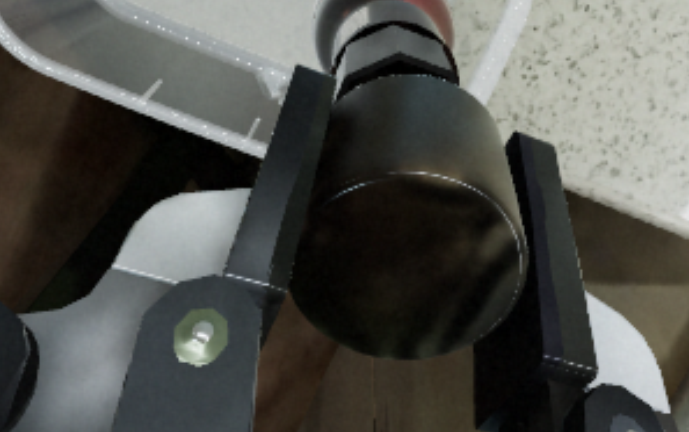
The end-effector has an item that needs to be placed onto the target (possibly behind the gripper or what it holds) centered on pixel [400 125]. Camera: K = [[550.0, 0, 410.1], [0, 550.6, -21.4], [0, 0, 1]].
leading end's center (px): x=407, y=157
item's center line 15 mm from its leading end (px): x=407, y=219
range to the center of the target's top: 10.8 cm
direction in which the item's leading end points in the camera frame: [0.00, -0.33, 0.95]
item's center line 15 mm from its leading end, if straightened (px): x=415, y=203
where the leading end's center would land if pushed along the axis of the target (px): x=405, y=140
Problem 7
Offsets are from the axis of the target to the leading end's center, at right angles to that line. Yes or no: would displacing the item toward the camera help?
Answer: Yes
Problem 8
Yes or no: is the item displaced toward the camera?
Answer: No
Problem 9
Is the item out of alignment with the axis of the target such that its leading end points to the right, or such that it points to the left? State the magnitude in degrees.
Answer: right, 6°
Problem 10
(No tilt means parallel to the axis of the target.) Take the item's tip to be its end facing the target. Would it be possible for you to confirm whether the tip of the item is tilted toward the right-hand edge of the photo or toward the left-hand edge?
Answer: It is tilted toward the right-hand edge.
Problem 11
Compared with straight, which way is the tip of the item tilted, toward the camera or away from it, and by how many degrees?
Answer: Toward the camera, 10°
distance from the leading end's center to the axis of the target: 3.2 mm
